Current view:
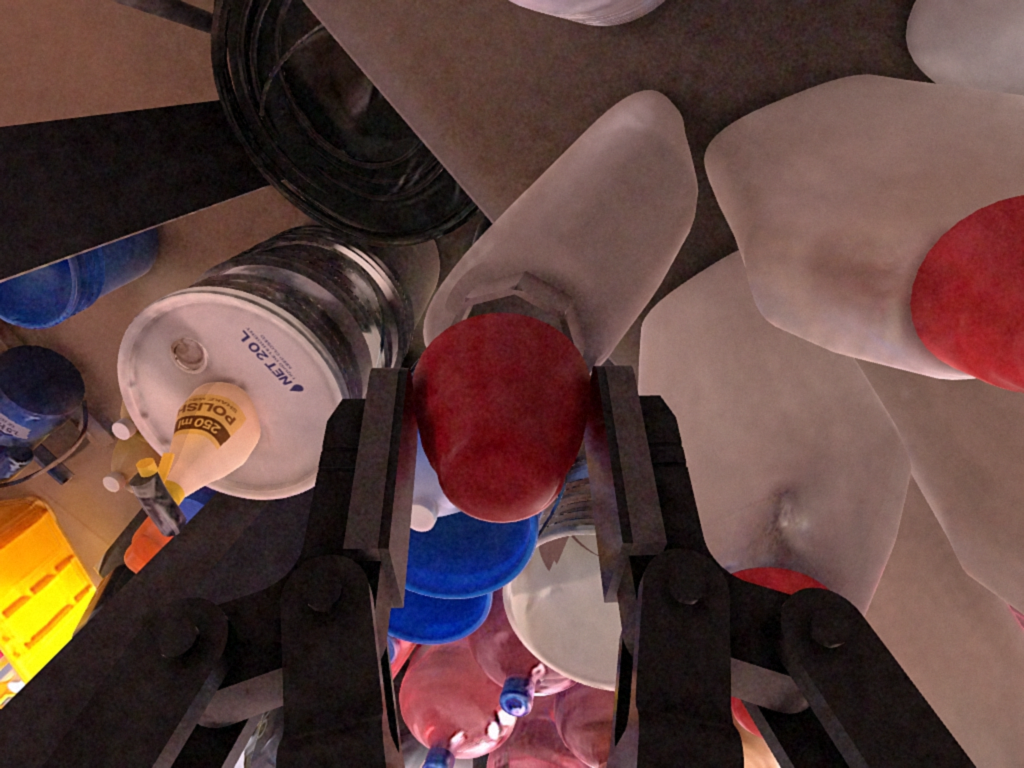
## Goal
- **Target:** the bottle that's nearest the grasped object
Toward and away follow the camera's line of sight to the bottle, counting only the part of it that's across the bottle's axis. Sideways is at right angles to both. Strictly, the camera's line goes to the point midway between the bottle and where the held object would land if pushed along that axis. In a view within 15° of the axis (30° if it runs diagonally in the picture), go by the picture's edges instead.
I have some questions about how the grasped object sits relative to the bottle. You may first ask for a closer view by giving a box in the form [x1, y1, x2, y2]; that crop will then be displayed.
[350, 240, 670, 560]
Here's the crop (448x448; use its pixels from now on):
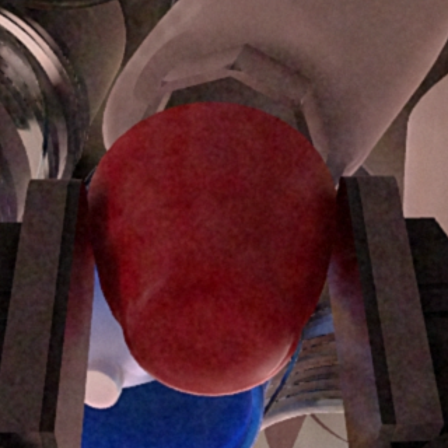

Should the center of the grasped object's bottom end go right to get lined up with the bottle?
no

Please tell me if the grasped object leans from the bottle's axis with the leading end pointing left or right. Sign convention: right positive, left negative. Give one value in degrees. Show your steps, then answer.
Leading end at (212, 214)
20 mm back along its center line: (212, 295)
If it were straight, that would be at (178, 286)
The difference has a component of 34.0 px right
At about 8.21 px/mm, that's 34.0 / 8.21 = 4.1 mm
Its back end leans asin(4.1 / 20) = 12° that way, so its leading end points left
=> -12

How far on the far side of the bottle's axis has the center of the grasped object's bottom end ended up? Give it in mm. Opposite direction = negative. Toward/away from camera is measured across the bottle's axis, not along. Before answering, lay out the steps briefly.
Leading end at (212, 214), bottle at (222, 159)
Gap along the axis ≈ 8.2 mm
Pushed straight on, it lands at (223, 190)
Its miss has a component of 26.8 px away from the camera
Scale that way ≈ 6.12 px/mm
Offset = 26.8 / 6.12 = 4.4 mm
=> 4.4

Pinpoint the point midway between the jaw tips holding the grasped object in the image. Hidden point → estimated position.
(212, 254)

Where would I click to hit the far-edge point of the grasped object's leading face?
(166, 310)

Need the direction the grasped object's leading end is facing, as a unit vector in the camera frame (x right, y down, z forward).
[-0.01, -0.48, 0.88]
